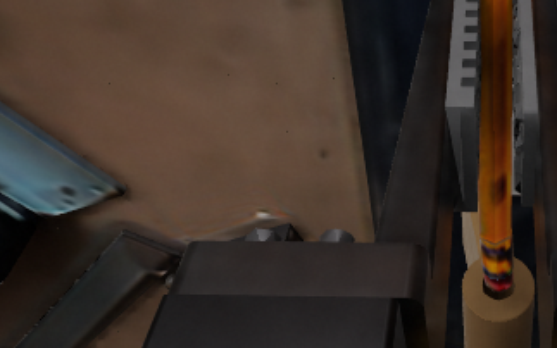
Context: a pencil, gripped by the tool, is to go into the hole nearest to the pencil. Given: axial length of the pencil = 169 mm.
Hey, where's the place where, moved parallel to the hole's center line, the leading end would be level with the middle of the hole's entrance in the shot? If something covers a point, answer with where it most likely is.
[498, 306]
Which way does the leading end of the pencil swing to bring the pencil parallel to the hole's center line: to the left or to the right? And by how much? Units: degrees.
1.3° left
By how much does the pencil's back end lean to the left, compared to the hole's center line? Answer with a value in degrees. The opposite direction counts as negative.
+1.3
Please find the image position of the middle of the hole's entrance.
[498, 285]
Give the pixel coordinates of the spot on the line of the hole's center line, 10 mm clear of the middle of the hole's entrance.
[498, 265]
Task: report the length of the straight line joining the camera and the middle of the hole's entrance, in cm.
21.4 cm
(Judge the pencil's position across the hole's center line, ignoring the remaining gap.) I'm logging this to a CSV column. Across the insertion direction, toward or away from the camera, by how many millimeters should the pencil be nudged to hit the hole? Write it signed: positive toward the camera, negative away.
-6
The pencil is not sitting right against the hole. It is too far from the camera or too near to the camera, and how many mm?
Too near to the camera, by 6 mm.
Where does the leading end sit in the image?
[498, 282]
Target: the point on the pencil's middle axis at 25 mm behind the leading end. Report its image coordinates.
[497, 225]
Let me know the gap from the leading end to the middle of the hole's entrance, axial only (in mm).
12
